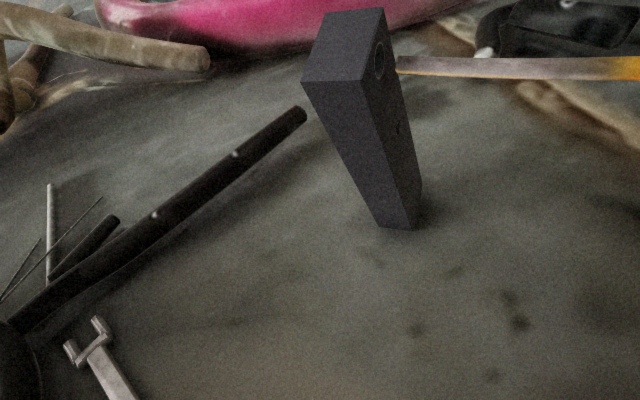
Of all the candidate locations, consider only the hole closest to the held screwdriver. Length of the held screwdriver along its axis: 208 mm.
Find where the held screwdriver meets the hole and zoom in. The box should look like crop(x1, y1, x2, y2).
crop(340, 0, 500, 160)
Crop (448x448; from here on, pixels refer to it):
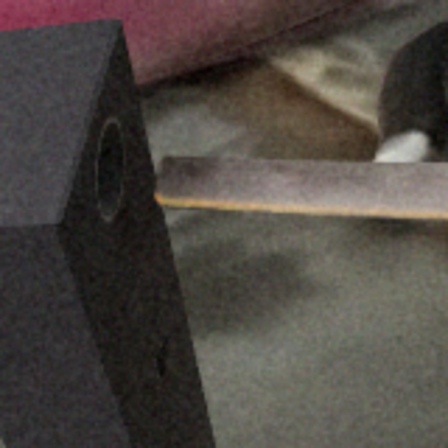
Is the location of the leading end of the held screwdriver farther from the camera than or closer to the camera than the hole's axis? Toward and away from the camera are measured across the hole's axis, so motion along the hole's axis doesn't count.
farther
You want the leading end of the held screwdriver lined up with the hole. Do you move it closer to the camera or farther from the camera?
closer
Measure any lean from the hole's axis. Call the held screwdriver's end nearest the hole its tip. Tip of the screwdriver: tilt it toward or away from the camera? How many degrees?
Away, 10°
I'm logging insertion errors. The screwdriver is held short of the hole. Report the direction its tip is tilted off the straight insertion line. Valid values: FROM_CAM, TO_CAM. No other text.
TO_CAM
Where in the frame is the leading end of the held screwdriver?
(154, 181)
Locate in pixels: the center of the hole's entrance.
(110, 169)
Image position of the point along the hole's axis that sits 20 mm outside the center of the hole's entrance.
(335, 158)
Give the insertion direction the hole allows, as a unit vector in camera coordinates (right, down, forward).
[-0.90, -0.11, 0.42]
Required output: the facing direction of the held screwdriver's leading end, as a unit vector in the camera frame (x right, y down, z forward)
[-0.96, -0.13, 0.24]
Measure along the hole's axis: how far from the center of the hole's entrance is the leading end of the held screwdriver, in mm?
4 mm
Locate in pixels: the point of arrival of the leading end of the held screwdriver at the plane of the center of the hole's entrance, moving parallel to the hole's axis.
(115, 183)
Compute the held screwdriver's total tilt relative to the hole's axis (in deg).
11 degrees
